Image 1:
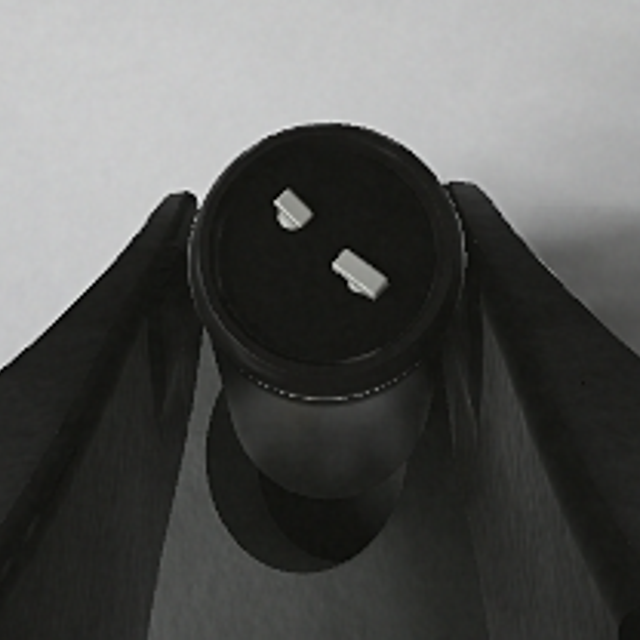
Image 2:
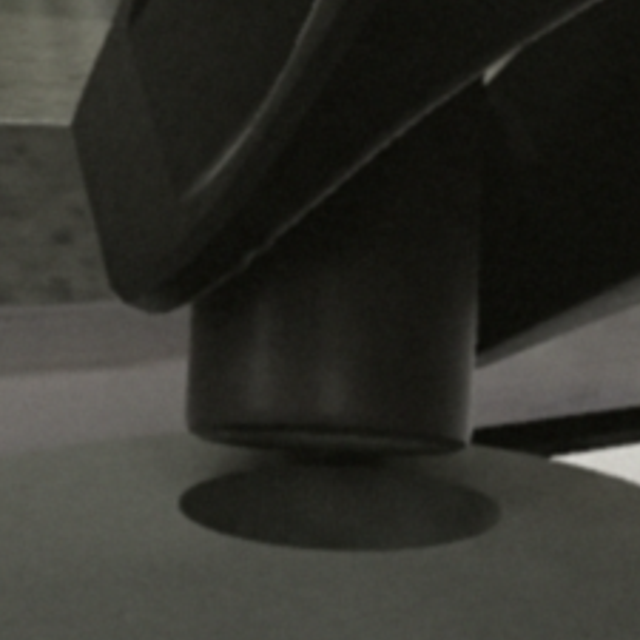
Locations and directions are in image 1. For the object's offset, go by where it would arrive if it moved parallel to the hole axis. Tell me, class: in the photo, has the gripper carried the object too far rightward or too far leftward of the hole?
It has carried it too far rightward.

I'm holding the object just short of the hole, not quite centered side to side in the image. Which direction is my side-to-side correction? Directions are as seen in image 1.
Leftward.

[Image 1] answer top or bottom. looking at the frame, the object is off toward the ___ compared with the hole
top

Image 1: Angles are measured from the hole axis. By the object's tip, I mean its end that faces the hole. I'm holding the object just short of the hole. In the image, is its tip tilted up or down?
Down

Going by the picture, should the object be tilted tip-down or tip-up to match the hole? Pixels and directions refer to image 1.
tip-up

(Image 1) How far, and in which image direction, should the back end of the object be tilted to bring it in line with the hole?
11° to the left

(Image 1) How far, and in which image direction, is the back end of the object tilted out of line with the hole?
11° to the right

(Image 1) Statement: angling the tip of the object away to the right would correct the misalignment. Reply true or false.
true
